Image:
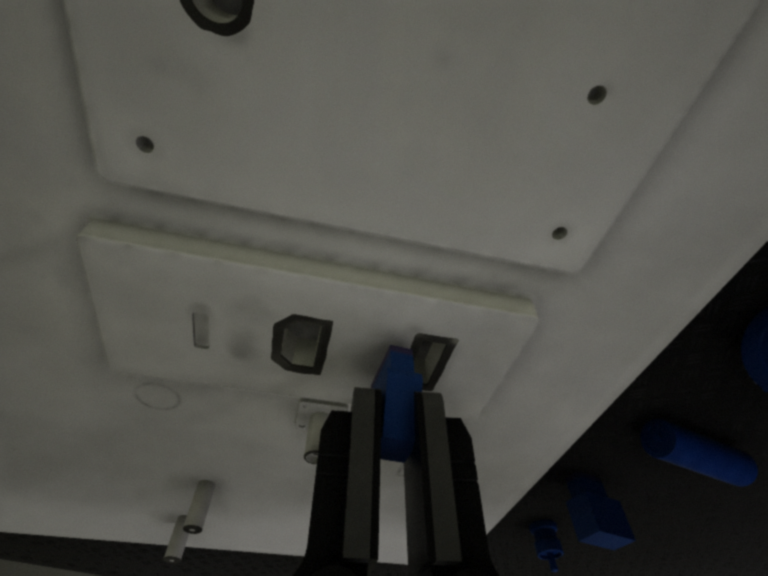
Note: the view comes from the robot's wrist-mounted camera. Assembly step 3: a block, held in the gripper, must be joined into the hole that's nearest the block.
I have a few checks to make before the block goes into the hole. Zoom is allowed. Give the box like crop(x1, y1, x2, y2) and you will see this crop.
crop(290, 260, 500, 470)
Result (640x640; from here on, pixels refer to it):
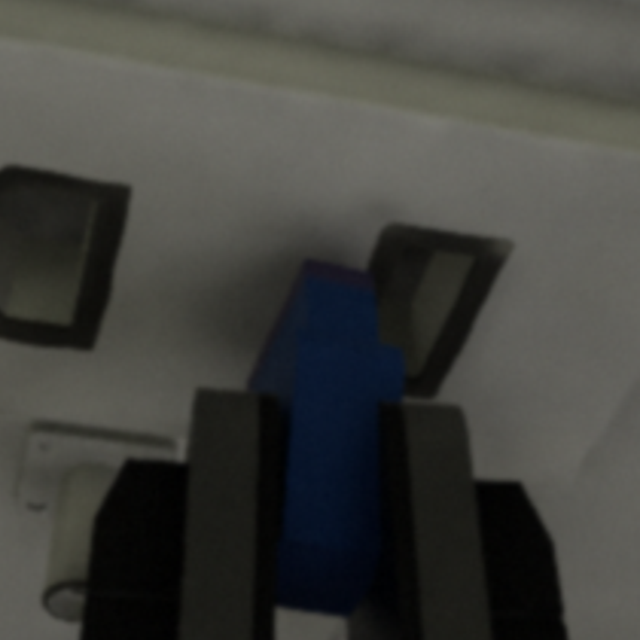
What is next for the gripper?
Roll the block 4° anticlockwise, as seen from its rear end. Shift the block 10 mm to the right and 3 mm away from the viewer. Then guide it straight in.
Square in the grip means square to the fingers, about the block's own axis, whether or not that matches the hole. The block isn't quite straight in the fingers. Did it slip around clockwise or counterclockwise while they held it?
It slipped around clockwise, 11 degrees.
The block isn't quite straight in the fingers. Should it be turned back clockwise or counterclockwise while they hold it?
It should be turned back counterclockwise, 11 degrees.
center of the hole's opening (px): [412, 317]
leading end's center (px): [307, 329]
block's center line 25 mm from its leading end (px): [315, 570]
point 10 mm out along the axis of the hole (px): [421, 402]
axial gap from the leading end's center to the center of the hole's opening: 3 mm
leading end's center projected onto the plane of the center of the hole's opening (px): [306, 304]
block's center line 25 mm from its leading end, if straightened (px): [313, 572]
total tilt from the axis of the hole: 1°
